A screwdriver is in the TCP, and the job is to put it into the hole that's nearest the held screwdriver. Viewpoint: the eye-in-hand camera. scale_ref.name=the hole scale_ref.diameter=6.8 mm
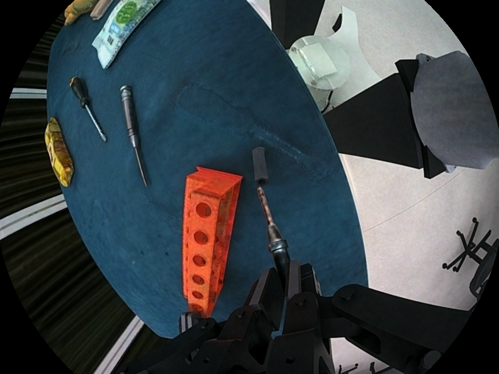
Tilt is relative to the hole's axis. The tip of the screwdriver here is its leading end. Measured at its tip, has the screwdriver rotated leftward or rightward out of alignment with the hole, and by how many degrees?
Leftward, 10°

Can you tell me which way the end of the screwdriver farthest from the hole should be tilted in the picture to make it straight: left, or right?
Left

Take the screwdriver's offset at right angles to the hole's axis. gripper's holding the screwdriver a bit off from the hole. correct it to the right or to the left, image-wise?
to the right

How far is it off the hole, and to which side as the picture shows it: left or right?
3.0 mm to the left

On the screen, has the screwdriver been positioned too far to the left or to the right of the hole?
It has been positioned too far to the left.

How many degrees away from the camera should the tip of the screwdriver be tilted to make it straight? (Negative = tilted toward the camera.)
5°

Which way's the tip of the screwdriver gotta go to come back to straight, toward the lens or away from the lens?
Away

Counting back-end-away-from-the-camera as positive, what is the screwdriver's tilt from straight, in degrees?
5 degrees
